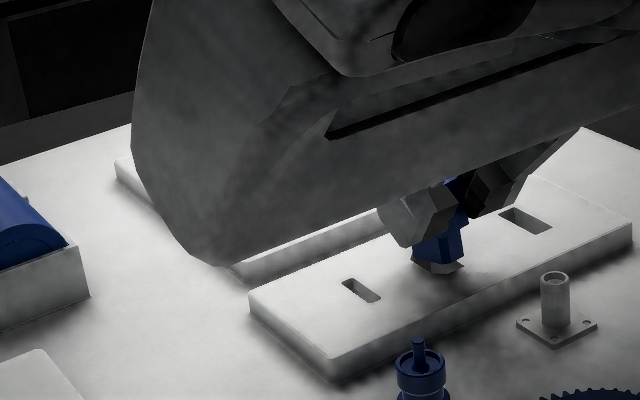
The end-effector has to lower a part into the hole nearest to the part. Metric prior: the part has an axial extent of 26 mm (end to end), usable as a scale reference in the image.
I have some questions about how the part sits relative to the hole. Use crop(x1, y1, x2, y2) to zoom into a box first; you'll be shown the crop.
crop(370, 210, 480, 320)
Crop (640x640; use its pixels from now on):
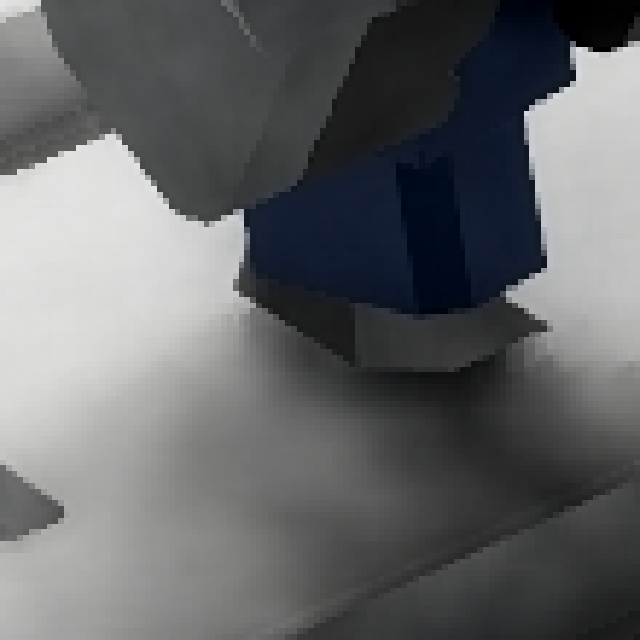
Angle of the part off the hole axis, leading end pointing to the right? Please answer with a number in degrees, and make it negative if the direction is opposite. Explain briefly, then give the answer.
Leading end at (386, 267)
10 mm back along its center line: (358, 97)
If it were straight, that would be at (372, 105)
The difference has a component of 13.7 px to the left
At about 18.87 px/mm, that's 13.7 / 18.87 = 0.7 mm
Its upper end leans asin(0.7 / 10) = 4° that way, so its leading end points to the right
So: 4
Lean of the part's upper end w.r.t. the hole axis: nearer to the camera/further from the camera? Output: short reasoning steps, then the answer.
If it were straight, the part would be seen about 60° from end-on
It's seen about 67° from end-on
Its upper end leans 67 - 60 = 7° further from the camera, so its leading end points nearer to the camera
So: further
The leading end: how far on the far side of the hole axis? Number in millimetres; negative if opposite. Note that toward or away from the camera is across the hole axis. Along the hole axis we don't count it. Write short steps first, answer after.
Leading end at (386, 267), hole at (370, 293)
Gap along the axis ≈ 2.7 mm
Pushed straight in, it lands at (390, 310)
Its miss has a component of 18.9 px nearer to the camera
Scale that way ≈ 9.35 px/mm
Offset = 18.9 / 9.35 = 2.0 mm
So: -2.0
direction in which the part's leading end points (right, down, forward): [0.18, 0.92, 0.34]
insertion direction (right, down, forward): [0.12, 0.88, 0.45]
